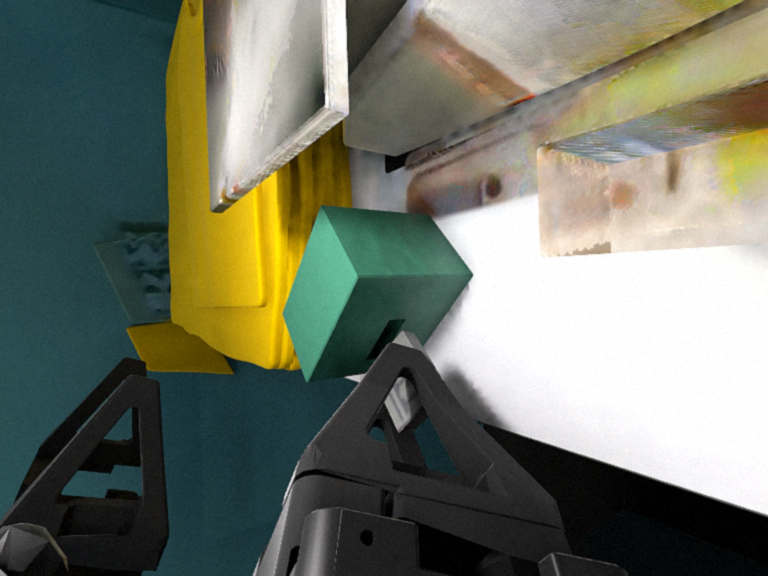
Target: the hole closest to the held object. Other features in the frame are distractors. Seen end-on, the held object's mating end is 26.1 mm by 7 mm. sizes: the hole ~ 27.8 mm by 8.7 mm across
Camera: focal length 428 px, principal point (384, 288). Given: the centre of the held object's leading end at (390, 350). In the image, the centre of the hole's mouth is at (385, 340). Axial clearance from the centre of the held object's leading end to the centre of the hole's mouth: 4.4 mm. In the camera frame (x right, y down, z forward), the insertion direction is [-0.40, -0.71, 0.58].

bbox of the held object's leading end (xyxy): [368, 329, 413, 370]
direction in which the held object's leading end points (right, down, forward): [-0.37, -0.66, 0.66]
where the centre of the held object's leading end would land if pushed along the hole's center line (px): (386, 342)
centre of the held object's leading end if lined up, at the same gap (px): (389, 348)
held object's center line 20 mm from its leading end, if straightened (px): (410, 390)
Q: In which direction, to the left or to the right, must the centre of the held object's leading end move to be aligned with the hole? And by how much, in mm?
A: 0.1 mm left
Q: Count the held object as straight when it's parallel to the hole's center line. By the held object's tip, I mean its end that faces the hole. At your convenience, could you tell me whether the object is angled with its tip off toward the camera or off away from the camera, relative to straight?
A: Away
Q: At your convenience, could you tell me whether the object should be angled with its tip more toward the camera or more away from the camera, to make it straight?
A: Toward
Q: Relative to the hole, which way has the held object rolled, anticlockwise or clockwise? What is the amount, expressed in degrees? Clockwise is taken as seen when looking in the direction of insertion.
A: 15.6° clockwise
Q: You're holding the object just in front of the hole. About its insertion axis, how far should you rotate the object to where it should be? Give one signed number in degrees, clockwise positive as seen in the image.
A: -15.6°
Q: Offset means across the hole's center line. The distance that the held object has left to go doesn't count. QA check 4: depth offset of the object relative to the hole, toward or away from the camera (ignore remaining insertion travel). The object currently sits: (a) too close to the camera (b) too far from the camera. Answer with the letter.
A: b
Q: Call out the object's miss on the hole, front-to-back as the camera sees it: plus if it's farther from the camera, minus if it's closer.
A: +2.8 mm
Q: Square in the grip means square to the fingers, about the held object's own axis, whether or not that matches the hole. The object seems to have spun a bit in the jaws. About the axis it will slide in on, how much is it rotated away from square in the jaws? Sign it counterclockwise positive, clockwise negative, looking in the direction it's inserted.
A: -15.9°
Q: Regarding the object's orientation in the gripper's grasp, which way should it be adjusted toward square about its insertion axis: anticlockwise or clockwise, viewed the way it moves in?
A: Anticlockwise
